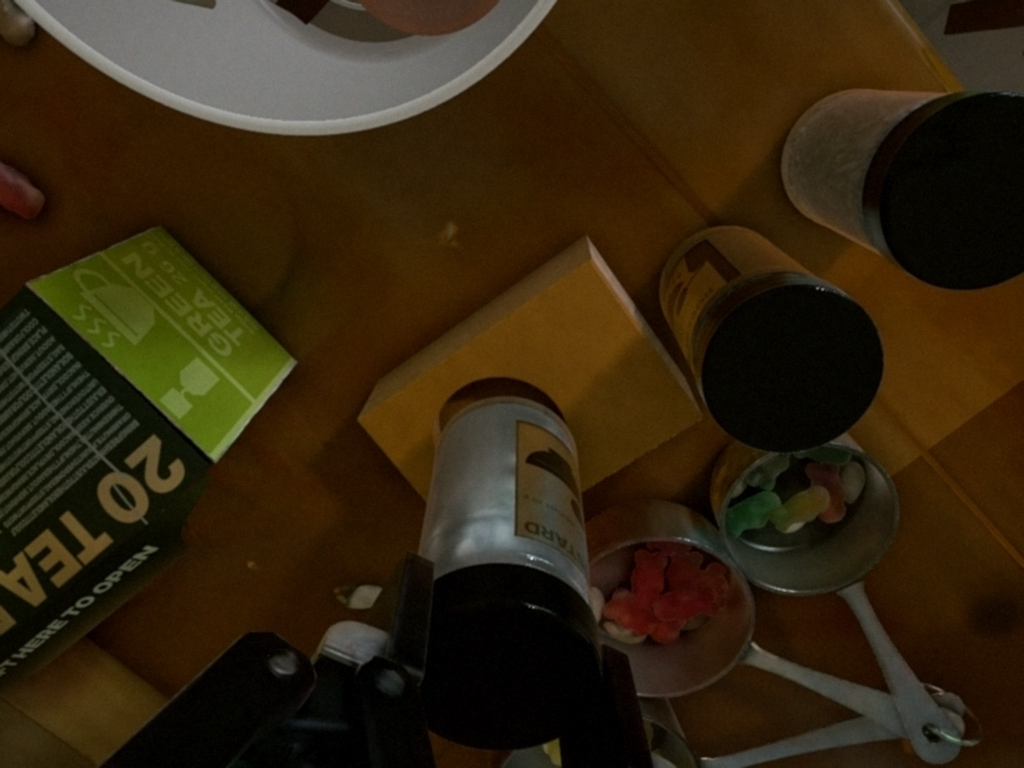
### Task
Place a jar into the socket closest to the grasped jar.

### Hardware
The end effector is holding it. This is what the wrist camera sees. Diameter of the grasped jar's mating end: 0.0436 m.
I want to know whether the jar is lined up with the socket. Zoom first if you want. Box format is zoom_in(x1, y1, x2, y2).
zoom_in(280, 318, 730, 768)
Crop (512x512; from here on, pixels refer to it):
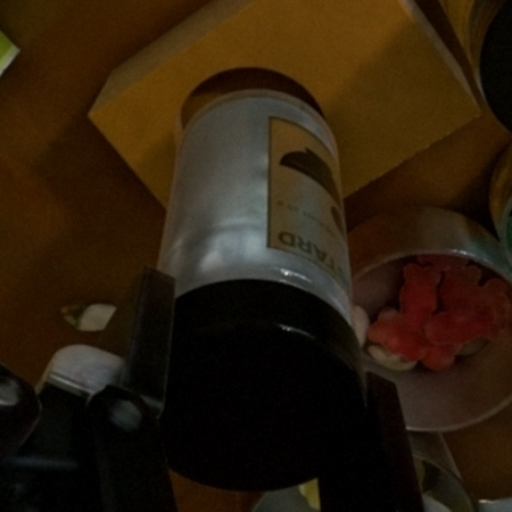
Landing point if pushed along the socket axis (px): (260, 132)
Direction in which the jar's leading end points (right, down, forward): [0.01, -0.46, 0.89]
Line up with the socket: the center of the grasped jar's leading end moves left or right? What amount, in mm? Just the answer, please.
Left, 2.4 mm
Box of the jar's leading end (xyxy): [179, 87, 335, 219]
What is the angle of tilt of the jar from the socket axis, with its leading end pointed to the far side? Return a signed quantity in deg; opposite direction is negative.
-6.6
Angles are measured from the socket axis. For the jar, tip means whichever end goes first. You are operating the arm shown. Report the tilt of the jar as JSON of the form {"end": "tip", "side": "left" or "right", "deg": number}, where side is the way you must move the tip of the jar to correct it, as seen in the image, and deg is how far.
{"end": "tip", "side": "right", "deg": 2.2}
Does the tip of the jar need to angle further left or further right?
Further right
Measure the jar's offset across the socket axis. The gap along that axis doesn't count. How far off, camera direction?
2.5 mm too close to the camera.
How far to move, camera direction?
2.5 mm away from the camera.
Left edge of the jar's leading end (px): (179, 148)
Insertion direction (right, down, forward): [0.04, -0.35, 0.93]
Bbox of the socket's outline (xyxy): [174, 66, 328, 207]
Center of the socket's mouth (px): (250, 139)
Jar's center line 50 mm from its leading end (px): (253, 275)
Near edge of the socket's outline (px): (259, 67)
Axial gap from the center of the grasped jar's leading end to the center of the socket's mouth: 15.7 mm
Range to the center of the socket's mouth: 26.8 cm
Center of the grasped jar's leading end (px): (257, 155)
